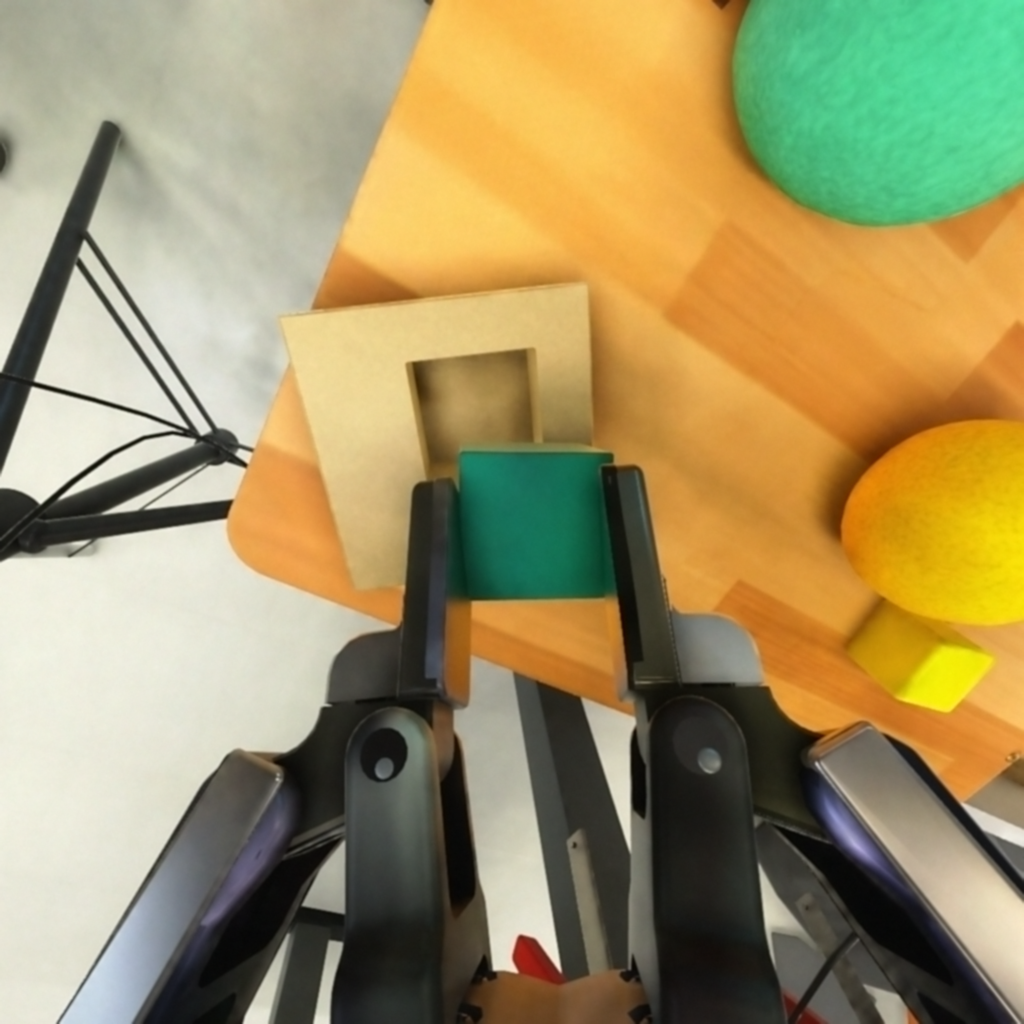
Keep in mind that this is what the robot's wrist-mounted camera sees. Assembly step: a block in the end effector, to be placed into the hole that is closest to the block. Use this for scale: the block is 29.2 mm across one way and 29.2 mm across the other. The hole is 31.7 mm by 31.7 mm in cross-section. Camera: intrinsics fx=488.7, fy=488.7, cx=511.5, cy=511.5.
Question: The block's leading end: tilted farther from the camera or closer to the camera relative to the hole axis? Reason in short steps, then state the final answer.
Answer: Leading end at (519, 501)
20 mm back along its center line: (530, 518)
If it were straight, that would be at (531, 538)
The difference has a component of 18.3 px closer to the camera
At about 4.21 px/mm, that's 18.3 / 4.21 = 4.3 mm
Its back end leans asin(4.3 / 20) = 12° that way, so its leading end points farther from the camera
Final answer: Farther
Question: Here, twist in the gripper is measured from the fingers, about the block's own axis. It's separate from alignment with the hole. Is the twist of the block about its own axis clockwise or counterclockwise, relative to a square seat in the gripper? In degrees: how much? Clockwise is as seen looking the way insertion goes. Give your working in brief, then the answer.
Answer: Across its leading end, its midline runs from (460, 501) to (577, 501)
Square in the fingers, that would run from (461, 507) to (577, 495)
So it's rolled about 6° clockwise
Final answer: Clockwise, 6 degrees
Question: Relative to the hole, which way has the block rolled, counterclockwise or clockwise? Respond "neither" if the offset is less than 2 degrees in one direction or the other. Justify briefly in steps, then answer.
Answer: Across its leading end, its midline runs from (460, 501) to (577, 501)
Matched to the hole, that would run from (461, 509) to (577, 493)
So it's rolled about 8° clockwise
Final answer: Clockwise
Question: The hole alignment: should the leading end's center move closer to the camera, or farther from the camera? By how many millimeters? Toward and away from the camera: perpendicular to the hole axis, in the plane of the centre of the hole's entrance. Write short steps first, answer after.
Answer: Leading end at (519, 501), hole at (478, 419)
Gap along the axis ≈ 11.8 mm
Pushed straight in, it lands at (514, 484)
Its miss has a component of 72.3 px farther from the camera
Scale that way ≈ 3.65 px/mm
Offset = 72.3 / 3.65 = 19.8 mm
Final answer: Closer, 19.8 mm
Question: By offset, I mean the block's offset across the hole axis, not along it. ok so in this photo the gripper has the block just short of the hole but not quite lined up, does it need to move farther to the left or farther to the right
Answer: farther to the left
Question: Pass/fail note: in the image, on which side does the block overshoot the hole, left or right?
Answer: Right
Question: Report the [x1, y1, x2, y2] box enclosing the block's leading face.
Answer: [460, 441, 579, 558]
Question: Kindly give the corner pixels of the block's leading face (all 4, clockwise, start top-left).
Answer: (460, 441), (579, 442), (575, 557), (461, 558)
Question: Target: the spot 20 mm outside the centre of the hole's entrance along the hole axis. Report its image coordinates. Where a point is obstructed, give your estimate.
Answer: (483, 441)
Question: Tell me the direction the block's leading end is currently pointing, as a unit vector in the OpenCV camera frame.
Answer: [-0.09, -0.20, 0.98]
